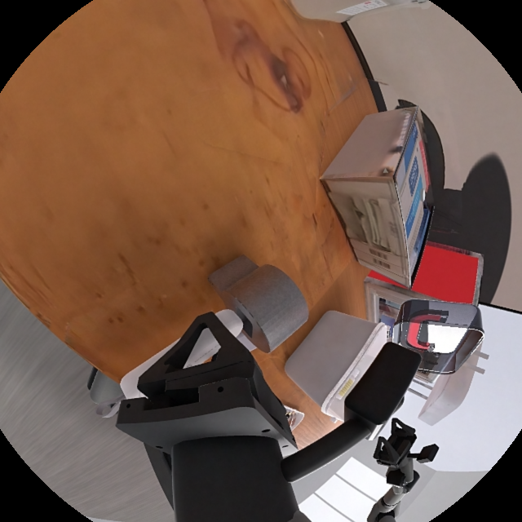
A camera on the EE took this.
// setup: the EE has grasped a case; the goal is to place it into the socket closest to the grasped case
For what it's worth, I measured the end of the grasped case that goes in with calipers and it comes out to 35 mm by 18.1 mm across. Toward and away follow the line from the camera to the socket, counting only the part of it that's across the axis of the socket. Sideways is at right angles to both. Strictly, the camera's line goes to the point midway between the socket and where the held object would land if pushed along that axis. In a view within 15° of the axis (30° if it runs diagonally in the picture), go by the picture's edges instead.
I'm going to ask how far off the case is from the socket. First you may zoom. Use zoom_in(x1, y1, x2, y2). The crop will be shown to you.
zoom_in(160, 260, 270, 370)
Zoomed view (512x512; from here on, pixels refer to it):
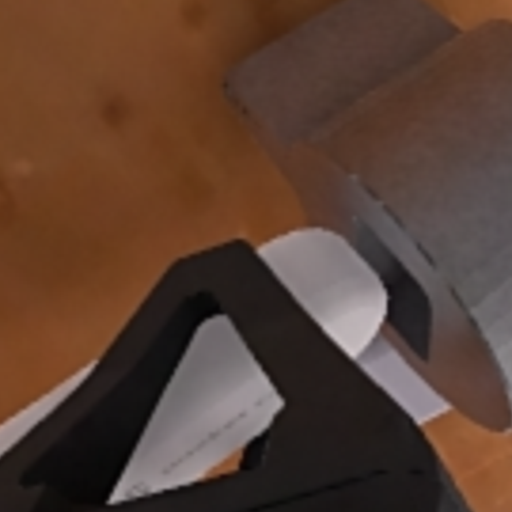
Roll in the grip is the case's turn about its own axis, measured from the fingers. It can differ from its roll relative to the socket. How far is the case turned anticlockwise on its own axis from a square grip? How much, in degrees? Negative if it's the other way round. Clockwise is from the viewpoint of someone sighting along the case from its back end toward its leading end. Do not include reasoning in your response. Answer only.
-29
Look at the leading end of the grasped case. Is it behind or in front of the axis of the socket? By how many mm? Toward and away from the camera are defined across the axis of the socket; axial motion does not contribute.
Unclear from this view: somewhere between 0.0 mm and 13.0 mm behind. I'd look again from closer, or from another side.
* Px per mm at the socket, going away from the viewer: 1.2
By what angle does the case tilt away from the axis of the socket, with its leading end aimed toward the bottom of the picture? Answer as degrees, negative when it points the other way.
-1
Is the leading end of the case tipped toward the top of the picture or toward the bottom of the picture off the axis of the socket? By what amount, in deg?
Up, 1 degree
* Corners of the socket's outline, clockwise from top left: [352, 207], [432, 297], [429, 368], [362, 292]
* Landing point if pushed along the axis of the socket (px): [365, 266]
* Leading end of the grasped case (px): [365, 267]
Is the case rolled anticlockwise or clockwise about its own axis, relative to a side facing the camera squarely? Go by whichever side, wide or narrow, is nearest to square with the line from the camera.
Anticlockwise
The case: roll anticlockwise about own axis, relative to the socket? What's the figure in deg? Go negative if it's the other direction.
1
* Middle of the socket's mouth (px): [393, 294]
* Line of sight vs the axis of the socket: 77 degrees
